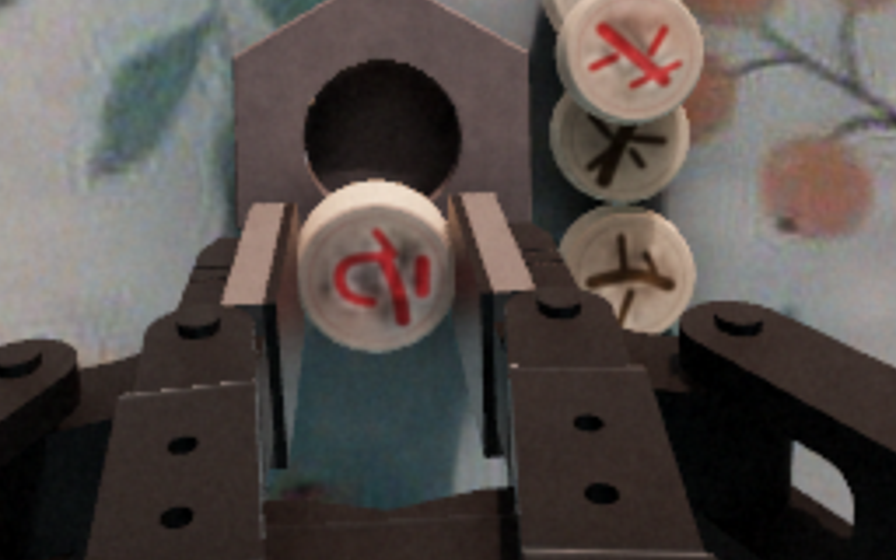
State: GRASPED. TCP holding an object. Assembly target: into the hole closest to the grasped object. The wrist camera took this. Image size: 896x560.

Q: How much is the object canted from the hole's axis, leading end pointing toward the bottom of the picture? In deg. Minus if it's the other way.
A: -12
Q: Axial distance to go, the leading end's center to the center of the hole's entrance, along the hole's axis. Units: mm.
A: Hard to tell when looking along the axis: roughly 0 to 14 mm. A side view would help.
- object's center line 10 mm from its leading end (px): [376, 279]
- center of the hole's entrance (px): [382, 139]
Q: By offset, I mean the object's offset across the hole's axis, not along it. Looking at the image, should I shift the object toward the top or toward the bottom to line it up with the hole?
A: Shift it toward the top of the image.
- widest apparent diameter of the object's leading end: 154 px
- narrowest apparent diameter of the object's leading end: 144 px
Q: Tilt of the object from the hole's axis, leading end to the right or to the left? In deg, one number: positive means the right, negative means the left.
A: -1
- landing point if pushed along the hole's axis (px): [375, 246]
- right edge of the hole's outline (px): [461, 139]
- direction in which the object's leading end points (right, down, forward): [-0.02, -0.21, 0.98]
